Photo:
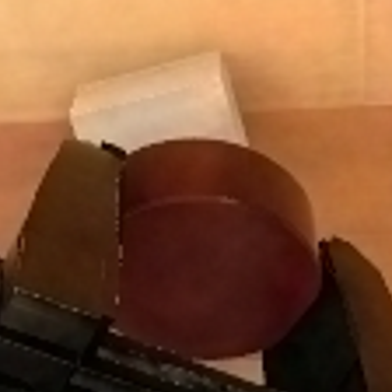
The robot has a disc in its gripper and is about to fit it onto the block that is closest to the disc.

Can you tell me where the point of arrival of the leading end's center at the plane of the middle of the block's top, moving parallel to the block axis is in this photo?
(201,175)

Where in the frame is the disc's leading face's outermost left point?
(86,213)

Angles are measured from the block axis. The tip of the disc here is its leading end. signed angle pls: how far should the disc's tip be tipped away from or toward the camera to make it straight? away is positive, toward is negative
+16°

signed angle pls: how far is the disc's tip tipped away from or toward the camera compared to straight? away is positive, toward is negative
-16°

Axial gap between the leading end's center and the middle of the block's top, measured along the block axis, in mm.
18.4 mm

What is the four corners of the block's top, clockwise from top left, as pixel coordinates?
(67,115), (222,76), (261,214), (114,249)

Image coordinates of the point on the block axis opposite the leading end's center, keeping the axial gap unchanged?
(162,211)

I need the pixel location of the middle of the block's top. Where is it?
(166,166)

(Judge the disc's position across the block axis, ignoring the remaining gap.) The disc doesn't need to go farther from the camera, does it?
No, it doesn't.

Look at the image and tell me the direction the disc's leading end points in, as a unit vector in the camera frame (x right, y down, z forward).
[0.07, -0.67, 0.74]

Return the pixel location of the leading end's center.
(200,221)

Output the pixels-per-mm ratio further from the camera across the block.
4.7
